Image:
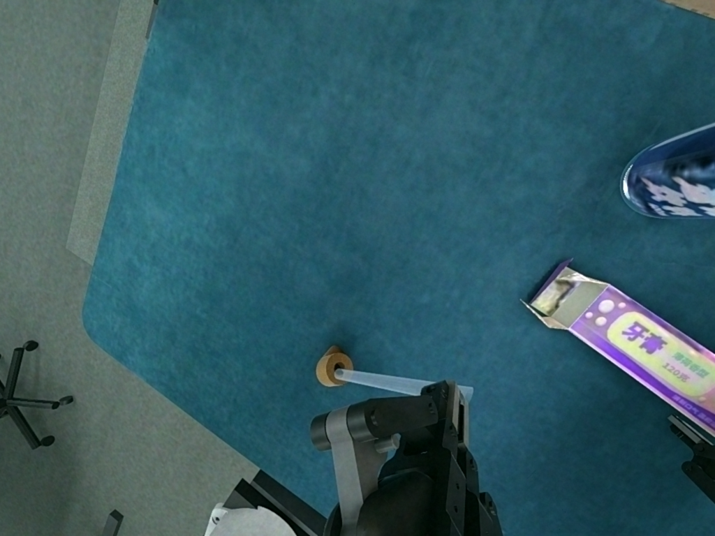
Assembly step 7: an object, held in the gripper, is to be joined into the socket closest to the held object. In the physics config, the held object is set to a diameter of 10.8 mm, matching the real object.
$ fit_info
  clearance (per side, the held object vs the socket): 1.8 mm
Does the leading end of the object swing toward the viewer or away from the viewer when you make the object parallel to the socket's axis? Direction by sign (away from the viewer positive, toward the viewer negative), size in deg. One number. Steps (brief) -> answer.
If it were straight, the object would be seen about 27° from end-on
It's seen about 25° from end-on
Its back end leans 27 - 25 = 2° toward the viewer, so its leading end points away from the viewer
Final answer: -2
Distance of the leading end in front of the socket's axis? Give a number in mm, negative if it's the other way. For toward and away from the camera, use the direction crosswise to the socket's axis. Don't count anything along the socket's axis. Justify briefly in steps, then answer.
Leading end at (338, 373), socket at (339, 368)
Gap along the axis ≈ 10.1 mm
Pushed straight in, it lands at (334, 374)
Its miss has a component of 5.9 px toward the viewer
Scale that way ≈ 0.8 px/mm
Offset = 5.9 / 0.8 = 7.4 mm
Final answer: 7.4
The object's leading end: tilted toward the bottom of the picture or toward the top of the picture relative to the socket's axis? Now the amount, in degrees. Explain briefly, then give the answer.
Leading end at (338, 373)
50 mm back along its center line: (360, 377)
If it were straight, that would be at (362, 369)
The difference has a component of 7.6 px toward the bottom of the picture
At about 1.11 px/mm, that's 7.6 / 1.11 = 6.8 mm
Its back end leans asin(6.8 / 50) = 8° that way, so its leading end points toward the top of the picture
Final answer: Up, 8°
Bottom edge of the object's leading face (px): (339, 379)
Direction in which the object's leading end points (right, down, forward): [-0.47, 0.23, 0.85]
